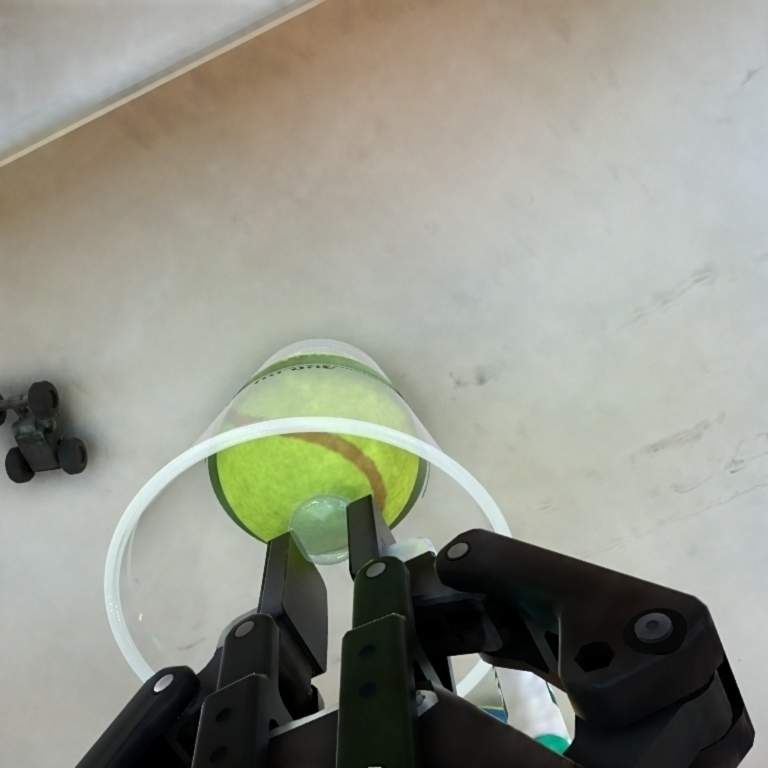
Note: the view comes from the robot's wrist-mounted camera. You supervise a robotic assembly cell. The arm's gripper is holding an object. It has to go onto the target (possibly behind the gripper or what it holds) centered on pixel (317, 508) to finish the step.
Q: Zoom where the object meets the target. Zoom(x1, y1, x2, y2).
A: zoom(270, 460, 400, 590)
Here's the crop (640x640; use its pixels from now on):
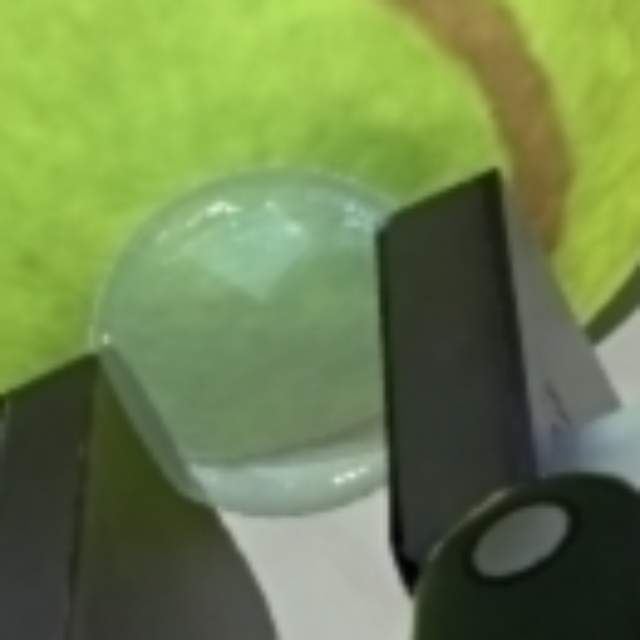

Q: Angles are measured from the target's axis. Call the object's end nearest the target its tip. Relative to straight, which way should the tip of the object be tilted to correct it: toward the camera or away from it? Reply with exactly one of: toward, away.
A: toward

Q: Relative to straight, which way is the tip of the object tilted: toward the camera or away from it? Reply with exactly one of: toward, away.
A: away

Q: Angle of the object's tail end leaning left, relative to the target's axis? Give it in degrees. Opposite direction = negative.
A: 1

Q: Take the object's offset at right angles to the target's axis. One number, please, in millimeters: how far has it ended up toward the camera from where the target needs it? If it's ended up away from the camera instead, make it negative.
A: -1.7 mm

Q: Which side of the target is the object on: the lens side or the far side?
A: the far side
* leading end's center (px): [280, 318]
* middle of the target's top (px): [235, 237]
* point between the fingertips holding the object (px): [330, 420]
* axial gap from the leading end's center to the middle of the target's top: 5.7 mm
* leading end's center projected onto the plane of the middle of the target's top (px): [280, 262]
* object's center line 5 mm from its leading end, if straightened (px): [279, 370]
